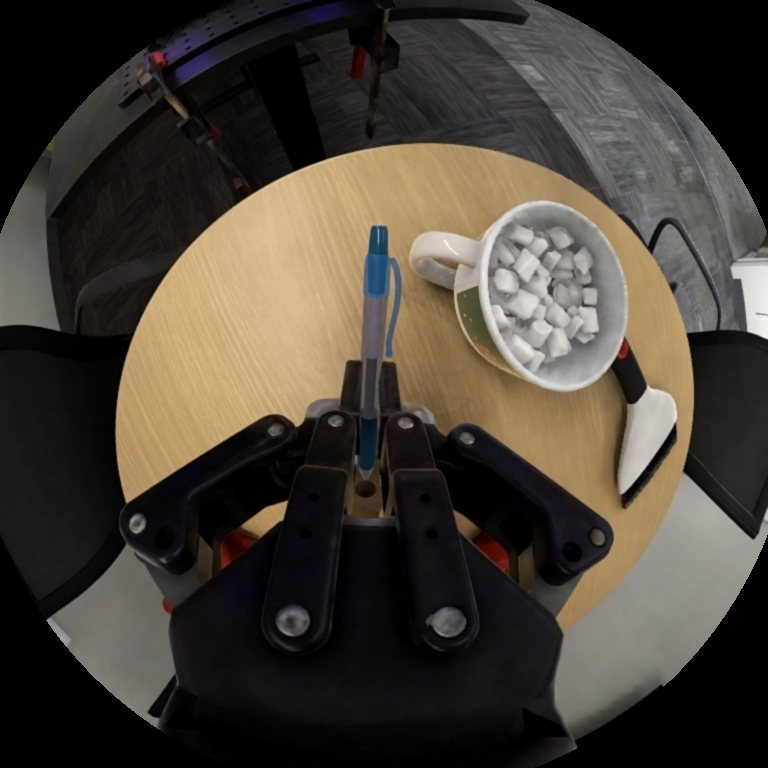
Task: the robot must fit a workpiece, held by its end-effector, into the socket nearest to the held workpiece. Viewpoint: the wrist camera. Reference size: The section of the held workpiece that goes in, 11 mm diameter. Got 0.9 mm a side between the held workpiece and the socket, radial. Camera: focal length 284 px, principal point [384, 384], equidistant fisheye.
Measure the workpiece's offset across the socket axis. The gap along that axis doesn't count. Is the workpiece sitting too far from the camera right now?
Yes
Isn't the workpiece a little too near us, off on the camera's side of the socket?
No
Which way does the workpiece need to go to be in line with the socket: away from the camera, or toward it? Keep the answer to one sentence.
It needs to go toward the camera.
